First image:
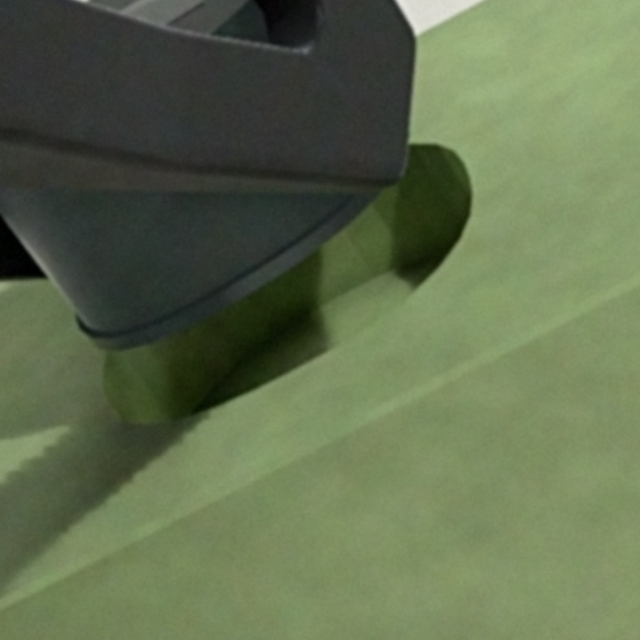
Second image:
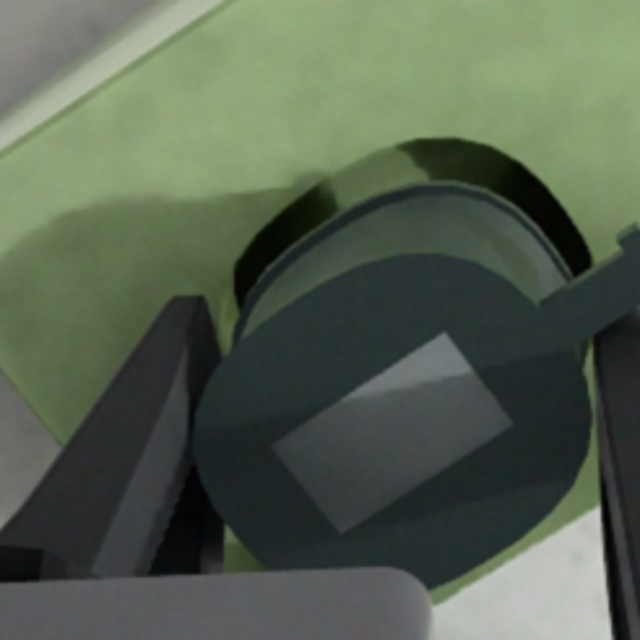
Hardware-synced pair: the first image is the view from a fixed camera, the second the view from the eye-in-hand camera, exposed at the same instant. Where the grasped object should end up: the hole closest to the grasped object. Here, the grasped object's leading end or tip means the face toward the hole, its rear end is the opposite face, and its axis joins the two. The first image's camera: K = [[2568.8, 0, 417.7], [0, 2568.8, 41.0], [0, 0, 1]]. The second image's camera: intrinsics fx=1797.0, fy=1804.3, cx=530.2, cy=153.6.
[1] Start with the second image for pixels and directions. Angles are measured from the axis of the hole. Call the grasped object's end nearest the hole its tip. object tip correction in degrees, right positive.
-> -3.2

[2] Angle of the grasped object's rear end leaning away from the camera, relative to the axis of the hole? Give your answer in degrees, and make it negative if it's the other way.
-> 0.6

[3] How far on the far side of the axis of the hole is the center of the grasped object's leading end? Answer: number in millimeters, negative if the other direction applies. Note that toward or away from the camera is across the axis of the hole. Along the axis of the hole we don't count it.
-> 0.1
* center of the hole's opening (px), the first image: [284, 277]
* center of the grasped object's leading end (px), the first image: [246, 220]
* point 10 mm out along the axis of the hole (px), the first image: [226, 189]
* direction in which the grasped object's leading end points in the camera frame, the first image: [0.52, 0.78, 0.35]
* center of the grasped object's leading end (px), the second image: [410, 341]
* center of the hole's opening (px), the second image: [410, 315]
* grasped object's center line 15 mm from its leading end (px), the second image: [397, 408]
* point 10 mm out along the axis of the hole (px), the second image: [408, 354]
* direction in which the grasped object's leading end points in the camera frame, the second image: [0.01, -0.28, 0.96]
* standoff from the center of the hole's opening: 6.6 mm
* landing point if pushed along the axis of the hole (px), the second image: [411, 316]
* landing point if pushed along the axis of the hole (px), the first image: [284, 278]

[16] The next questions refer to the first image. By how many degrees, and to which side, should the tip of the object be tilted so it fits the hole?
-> 2.4° to the left
